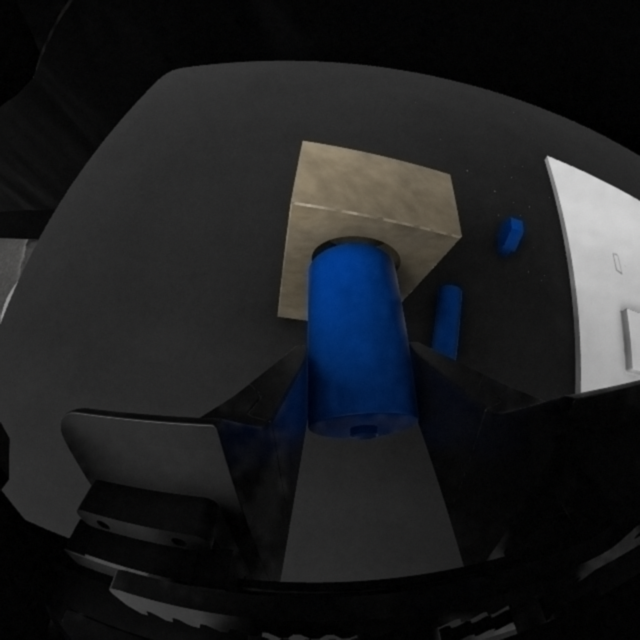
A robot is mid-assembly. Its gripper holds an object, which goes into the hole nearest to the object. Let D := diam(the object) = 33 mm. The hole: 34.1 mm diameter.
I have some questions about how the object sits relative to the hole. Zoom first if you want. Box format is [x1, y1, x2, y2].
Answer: [240, 170, 580, 510]
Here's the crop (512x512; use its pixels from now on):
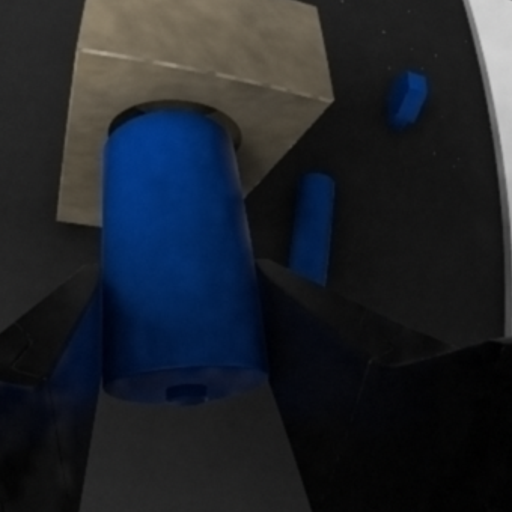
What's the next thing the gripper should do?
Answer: Tilt the object's rear end 7 deg left and 10 deg away from the camera, pivoting on its leading end. Move the object 0.002 m right. Then slide it straight in.
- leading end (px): [167, 154]
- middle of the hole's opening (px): [174, 139]
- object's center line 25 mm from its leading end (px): [175, 241]
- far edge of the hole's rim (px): [172, 170]
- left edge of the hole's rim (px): [107, 136]
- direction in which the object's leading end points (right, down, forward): [-0.02, -0.86, 0.52]
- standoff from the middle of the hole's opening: 0.004 m
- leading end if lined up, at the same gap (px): [173, 154]
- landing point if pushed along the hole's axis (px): [168, 139]
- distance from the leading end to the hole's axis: 0.002 m
